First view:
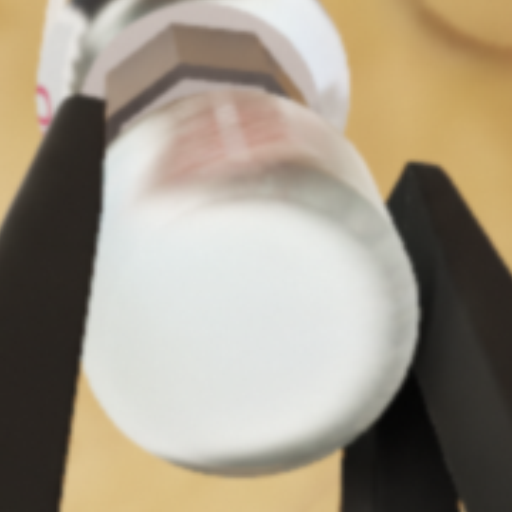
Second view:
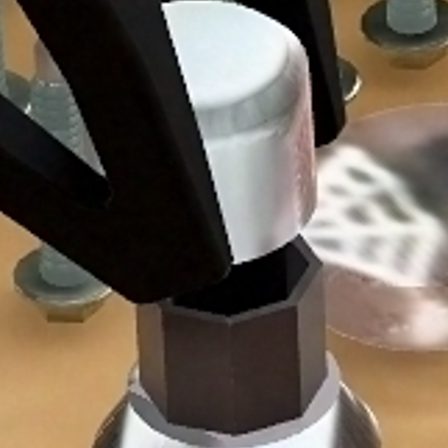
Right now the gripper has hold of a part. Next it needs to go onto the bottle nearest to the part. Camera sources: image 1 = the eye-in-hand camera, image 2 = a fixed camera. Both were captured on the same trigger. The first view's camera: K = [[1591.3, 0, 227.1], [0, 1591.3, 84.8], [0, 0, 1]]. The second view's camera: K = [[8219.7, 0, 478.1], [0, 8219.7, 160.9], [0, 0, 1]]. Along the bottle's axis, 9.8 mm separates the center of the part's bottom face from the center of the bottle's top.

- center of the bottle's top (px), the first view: (210, 173)
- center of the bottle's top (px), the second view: (228, 267)
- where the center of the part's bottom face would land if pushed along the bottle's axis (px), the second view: (204, 269)
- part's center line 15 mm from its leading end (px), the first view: (245, 305)
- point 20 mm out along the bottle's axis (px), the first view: (227, 252)
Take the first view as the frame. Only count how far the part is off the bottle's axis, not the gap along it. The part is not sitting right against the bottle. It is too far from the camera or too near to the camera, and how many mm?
Too far from the camera, by 2.8 mm.
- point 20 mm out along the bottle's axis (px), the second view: (221, 126)
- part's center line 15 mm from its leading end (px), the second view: (195, 94)
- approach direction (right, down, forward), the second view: [0.02, 0.81, 0.58]
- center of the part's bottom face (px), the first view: (228, 238)
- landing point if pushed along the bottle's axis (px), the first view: (220, 200)
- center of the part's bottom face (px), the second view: (200, 200)
